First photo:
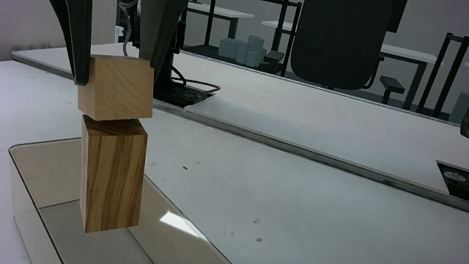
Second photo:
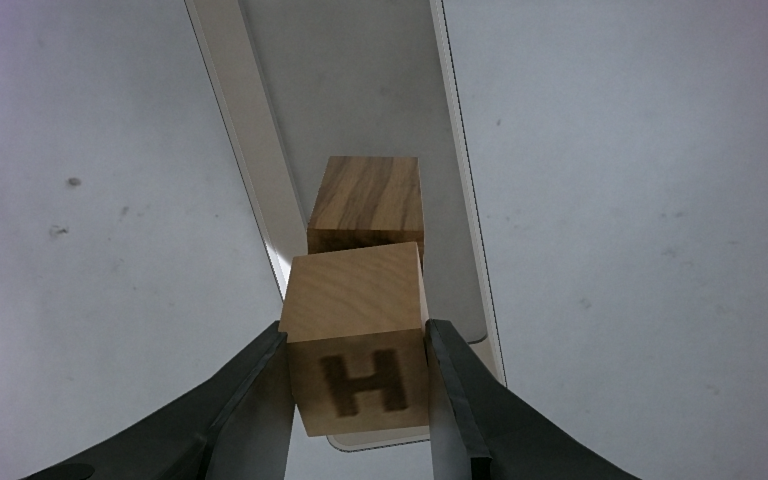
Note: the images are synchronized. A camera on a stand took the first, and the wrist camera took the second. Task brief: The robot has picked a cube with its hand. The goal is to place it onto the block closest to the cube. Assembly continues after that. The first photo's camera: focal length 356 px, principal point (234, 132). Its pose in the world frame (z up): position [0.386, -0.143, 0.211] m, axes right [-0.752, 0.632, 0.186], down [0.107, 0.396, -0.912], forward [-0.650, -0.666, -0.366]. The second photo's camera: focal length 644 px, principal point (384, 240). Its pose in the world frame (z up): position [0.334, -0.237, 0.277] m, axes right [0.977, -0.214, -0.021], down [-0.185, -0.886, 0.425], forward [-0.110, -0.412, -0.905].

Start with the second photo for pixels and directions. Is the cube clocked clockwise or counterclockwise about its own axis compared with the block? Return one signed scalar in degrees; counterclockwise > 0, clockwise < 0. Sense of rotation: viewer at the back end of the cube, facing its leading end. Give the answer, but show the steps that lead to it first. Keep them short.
Across its leading end, its midline runs from (306, 302) to (424, 288)
Matched to the block, that would run from (305, 295) to (424, 296)
So it's rolled about 9° counterclockwise
=> +9
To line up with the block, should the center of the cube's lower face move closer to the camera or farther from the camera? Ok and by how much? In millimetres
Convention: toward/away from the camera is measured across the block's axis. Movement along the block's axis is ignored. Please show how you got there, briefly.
The second photo: leading end at (364, 295), block at (365, 281)
The first photo: leading end at (114, 113), block at (114, 124)
Let g be the gap along the axis, d the offset away from the second photo's camera, and s the offset to the right in the second photo
s ≈ 0.1 mm
In the second photo it looks 3.5 mm out along the axis: 0.49 g + 0.87 d = 3.5
In the first photo it looks 5.6 mm out along the axis: 0.92 g + 0.38 d - 0.04 s = 5.6
Solving: g = 5.8 mm, d = 0.8 mm
=> 0.8 mm closer
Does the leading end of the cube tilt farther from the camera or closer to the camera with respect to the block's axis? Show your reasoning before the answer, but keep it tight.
Leading end at (364, 295)
20 mm back along its center line: (362, 354)
If it were straight, that would be at (360, 342)
The difference has a component of 13.0 px farther from the camera
At about 3.78 px/mm, that's 13.0 / 3.78 = 3.4 mm
Its back end leans asin(3.4 / 20) = 10° that way, so its leading end points closer to the camera
=> Closer
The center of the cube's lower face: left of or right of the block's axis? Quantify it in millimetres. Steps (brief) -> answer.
Leading end at (364, 295), block at (365, 281)
Gap along the axis ≈ 5.7 mm
Pushed straight on, it lands at (366, 284)
Its miss has a component of 0.5 px right
Scale that way ≈ 3.93 px/mm
Offset = 0.5 / 3.93 = 0.1 mm
=> 0.1 mm right
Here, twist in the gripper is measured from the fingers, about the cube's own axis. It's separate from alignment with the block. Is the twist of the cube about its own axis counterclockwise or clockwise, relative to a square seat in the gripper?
Counterclockwise
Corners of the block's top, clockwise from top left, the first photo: (81, 113), (135, 114), (148, 134), (88, 136)
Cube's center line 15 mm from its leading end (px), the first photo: (115, 85)
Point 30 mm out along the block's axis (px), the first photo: (118, 69)
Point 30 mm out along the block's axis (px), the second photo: (359, 350)
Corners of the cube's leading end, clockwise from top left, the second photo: (292, 255), (416, 240), (431, 332), (319, 345)
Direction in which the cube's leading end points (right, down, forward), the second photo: [0.01, -0.58, 0.82]
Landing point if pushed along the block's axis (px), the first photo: (114, 123)
